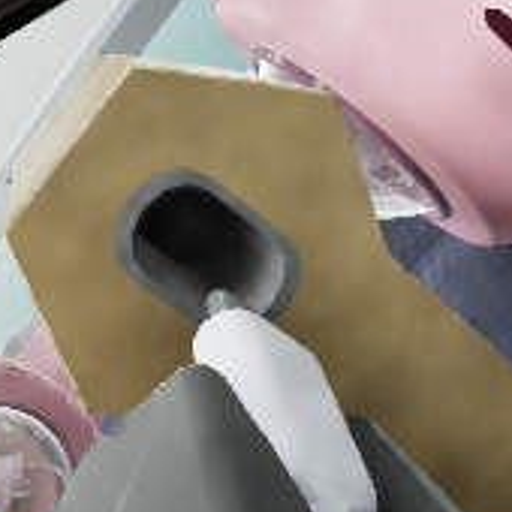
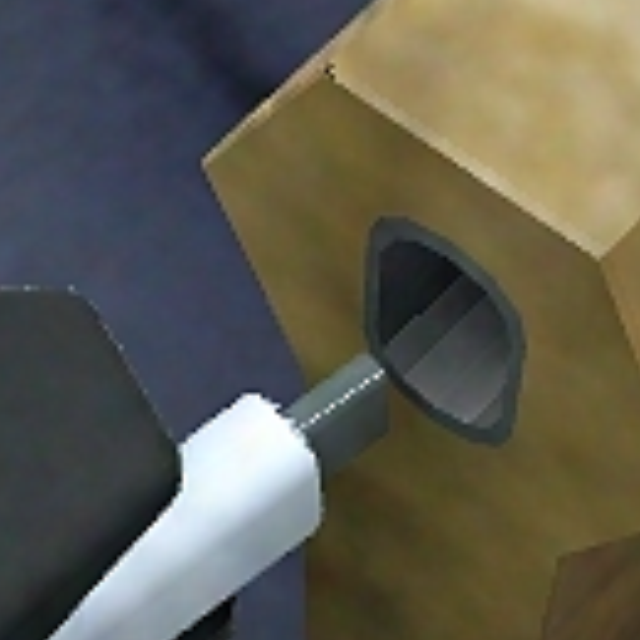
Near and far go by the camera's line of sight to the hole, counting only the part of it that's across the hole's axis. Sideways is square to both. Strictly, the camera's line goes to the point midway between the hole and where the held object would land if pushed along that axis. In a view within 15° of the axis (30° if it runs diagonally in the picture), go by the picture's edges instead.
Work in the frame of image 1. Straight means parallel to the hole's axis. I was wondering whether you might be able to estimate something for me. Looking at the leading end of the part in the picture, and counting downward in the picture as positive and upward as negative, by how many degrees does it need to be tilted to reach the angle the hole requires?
+11°

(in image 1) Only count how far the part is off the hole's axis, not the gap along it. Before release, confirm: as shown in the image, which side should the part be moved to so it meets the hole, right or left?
Left

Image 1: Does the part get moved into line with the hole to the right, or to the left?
left

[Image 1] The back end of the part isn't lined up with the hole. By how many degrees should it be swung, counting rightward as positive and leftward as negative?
+3°

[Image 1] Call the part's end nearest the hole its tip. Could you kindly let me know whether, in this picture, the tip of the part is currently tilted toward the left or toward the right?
The tip is tilted toward the right.

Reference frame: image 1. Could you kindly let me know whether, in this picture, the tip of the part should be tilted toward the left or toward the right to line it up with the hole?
The tip should be tilted toward the left.

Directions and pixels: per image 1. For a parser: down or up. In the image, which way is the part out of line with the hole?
down

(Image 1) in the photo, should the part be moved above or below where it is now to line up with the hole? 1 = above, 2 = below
1

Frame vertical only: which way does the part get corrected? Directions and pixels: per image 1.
Toward the top
